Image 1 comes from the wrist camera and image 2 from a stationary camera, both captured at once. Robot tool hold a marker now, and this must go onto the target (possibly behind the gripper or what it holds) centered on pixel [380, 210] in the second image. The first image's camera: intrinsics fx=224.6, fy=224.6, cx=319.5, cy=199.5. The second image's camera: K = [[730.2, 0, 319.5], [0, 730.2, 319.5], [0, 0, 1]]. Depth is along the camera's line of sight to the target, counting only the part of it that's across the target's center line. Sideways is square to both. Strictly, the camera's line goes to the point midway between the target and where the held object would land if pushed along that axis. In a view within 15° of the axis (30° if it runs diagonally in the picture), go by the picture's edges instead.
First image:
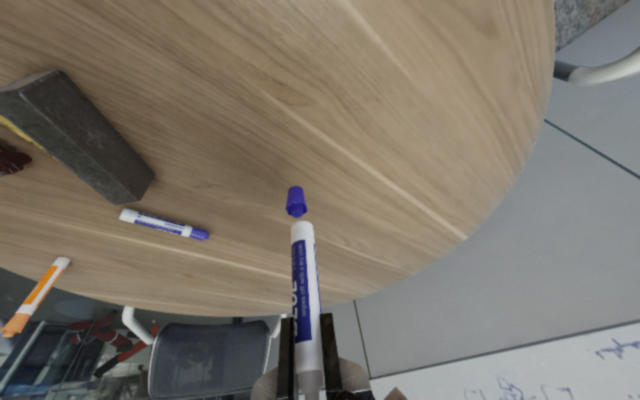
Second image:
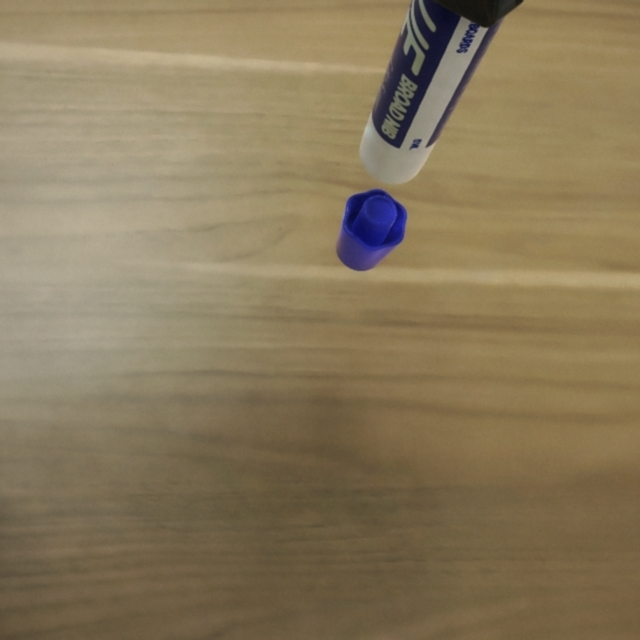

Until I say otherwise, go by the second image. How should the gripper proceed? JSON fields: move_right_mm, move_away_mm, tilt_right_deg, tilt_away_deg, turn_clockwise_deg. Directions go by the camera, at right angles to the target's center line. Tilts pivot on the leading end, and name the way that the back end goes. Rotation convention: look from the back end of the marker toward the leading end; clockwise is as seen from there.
{"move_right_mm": 4.3, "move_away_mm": -5.7, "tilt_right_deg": 1, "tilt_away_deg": 0, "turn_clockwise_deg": 0}
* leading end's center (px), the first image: [302, 227]
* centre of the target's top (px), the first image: [297, 214]
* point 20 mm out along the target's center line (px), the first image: [298, 233]
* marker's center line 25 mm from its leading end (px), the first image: [303, 255]
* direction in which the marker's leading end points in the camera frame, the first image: [-0.10, -0.71, 0.70]
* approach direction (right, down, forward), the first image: [-0.11, -0.72, 0.68]
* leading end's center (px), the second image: [390, 155]
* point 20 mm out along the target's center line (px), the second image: [398, 177]
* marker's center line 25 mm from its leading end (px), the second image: [415, 100]
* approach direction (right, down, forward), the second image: [-0.15, 0.29, 0.95]
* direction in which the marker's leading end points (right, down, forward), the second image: [-0.14, 0.29, 0.95]
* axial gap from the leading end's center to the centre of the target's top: 18.6 mm
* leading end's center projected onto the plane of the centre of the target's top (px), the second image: [374, 187]
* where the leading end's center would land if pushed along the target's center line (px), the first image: [300, 209]

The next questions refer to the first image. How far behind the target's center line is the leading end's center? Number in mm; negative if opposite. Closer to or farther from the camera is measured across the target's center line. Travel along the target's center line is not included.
-6.2

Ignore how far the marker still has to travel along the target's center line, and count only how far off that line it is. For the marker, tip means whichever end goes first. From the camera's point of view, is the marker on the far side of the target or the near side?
The near side

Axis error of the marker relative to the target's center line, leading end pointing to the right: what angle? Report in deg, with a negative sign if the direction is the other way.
1

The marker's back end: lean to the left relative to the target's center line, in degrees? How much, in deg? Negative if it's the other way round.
1
